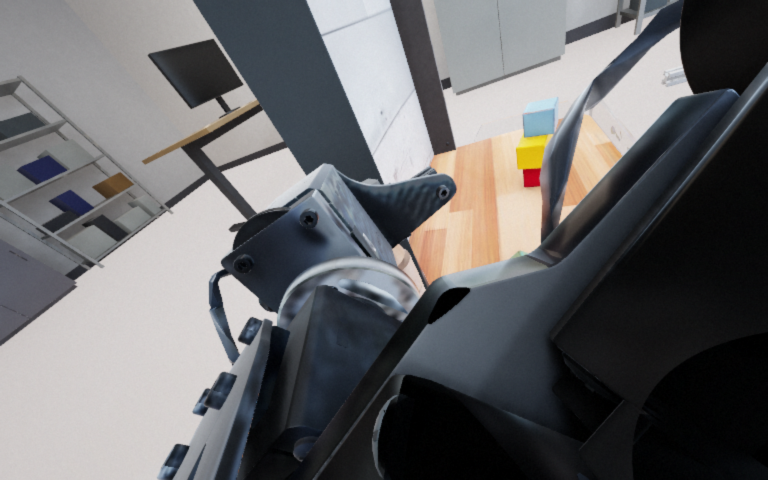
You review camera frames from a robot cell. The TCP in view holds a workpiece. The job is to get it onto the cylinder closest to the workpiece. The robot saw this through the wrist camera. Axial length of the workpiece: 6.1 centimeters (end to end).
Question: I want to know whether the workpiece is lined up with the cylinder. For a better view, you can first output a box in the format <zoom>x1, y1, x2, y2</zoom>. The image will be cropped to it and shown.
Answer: <zoom>350, 220, 450, 320</zoom>
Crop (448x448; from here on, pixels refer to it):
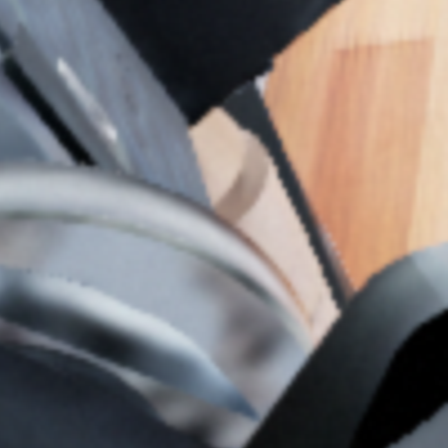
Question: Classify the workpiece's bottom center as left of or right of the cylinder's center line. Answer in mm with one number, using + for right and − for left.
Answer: 0
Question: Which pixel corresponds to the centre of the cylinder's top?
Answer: [188, 185]
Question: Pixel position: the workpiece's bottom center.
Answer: [180, 172]
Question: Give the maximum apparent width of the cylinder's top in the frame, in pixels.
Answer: 170 px
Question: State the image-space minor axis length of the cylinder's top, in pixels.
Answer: 112 px
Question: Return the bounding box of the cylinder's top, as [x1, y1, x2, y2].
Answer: [110, 123, 269, 251]
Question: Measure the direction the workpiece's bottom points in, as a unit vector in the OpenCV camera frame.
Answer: [0.49, 0.66, 0.57]
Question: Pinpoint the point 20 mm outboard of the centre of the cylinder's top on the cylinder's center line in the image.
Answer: [142, 101]
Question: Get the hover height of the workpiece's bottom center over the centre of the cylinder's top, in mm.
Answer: 3 mm
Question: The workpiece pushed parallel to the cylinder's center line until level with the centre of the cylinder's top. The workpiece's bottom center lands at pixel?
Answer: [187, 186]
